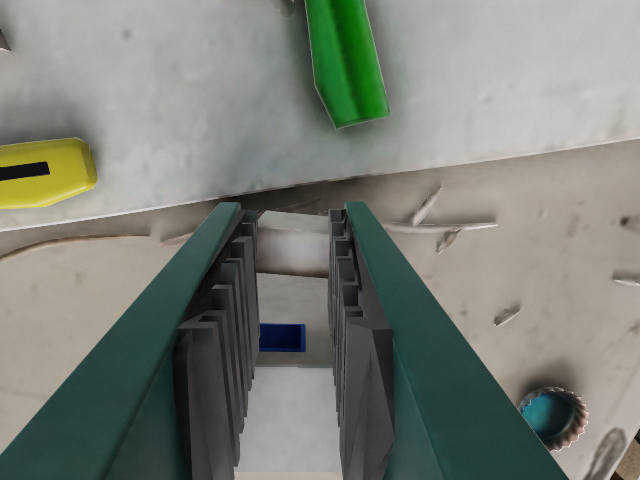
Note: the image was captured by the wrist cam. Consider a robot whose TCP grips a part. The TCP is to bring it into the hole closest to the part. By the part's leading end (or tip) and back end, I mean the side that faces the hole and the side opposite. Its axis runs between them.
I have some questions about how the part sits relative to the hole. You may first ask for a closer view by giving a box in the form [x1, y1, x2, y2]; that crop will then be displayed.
[150, 160, 430, 440]
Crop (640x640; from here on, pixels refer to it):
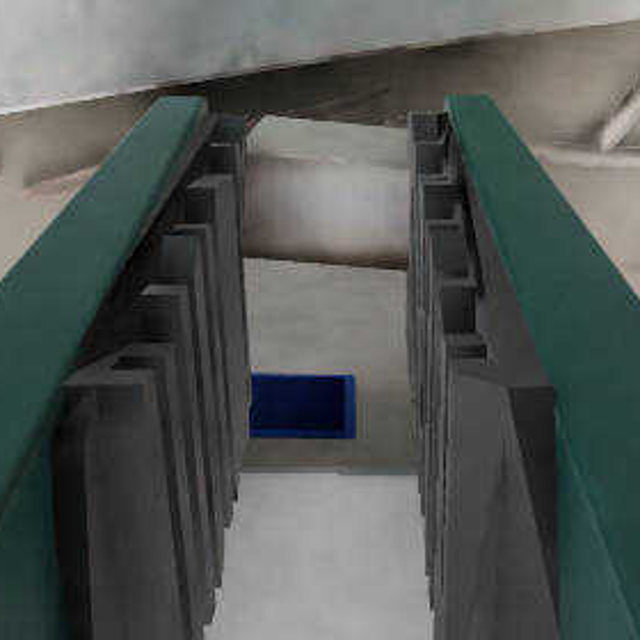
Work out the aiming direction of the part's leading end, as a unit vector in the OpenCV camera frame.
[-0.03, 0.93, 0.36]
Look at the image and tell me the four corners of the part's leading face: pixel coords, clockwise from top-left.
[256, 211], [435, 225], [426, 274], [225, 257]
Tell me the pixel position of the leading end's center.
[335, 241]
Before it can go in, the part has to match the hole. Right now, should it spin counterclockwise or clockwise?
counterclockwise
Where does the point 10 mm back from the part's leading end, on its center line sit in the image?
[336, 140]
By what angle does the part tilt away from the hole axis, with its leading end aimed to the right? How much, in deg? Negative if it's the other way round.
1.0
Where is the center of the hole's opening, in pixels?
[245, 403]
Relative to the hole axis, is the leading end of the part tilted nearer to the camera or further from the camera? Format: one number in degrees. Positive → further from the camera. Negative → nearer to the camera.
8.1
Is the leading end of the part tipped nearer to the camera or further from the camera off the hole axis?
Further
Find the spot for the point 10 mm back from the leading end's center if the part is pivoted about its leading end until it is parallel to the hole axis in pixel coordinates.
[338, 136]
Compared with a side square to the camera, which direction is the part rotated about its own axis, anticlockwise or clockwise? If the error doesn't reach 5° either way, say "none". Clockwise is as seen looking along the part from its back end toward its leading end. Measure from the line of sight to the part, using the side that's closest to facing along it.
Clockwise
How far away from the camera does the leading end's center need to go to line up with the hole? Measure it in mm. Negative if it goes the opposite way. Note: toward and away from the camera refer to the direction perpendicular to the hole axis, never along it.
1.1
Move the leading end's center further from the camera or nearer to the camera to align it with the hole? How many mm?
1.1 mm further
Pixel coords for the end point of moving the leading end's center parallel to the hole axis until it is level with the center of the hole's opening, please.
[331, 406]
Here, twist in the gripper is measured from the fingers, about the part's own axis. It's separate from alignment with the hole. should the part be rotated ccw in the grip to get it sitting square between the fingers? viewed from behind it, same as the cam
yes
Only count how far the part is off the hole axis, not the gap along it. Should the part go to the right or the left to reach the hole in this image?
The left
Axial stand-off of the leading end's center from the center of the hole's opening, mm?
17.0 mm
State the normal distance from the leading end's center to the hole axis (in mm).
8.6
